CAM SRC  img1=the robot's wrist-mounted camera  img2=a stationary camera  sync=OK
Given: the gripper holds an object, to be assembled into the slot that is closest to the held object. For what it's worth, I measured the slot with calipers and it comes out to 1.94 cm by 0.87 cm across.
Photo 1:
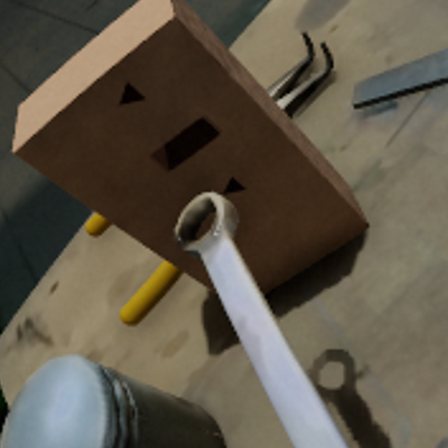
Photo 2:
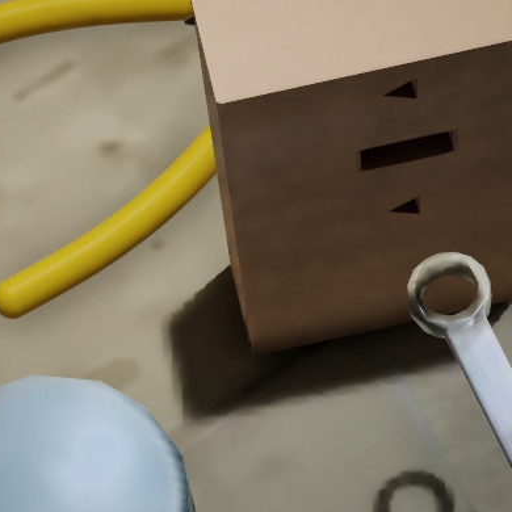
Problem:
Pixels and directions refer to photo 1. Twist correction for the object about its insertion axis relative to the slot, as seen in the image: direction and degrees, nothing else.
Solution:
clockwise 3.5°
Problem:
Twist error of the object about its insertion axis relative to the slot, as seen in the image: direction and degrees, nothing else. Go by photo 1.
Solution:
counterclockwise 3.5°
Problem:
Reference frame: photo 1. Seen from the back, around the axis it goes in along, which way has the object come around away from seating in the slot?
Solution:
Counterclockwise
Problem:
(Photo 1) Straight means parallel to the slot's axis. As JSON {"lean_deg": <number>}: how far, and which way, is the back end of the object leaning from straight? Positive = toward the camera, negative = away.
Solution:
{"lean_deg": 6.2}
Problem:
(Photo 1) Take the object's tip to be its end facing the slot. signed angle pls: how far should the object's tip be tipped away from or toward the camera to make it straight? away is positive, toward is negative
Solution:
-6.2°
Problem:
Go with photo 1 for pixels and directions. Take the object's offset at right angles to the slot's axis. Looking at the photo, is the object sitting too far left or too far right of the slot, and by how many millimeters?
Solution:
Too far left, 1 mm
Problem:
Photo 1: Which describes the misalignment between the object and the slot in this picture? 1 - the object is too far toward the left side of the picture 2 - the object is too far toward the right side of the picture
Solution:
1
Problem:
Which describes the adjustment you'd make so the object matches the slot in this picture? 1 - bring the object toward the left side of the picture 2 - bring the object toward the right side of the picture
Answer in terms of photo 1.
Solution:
2
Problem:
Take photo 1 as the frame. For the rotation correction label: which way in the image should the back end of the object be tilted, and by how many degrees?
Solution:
Left, 8.2°
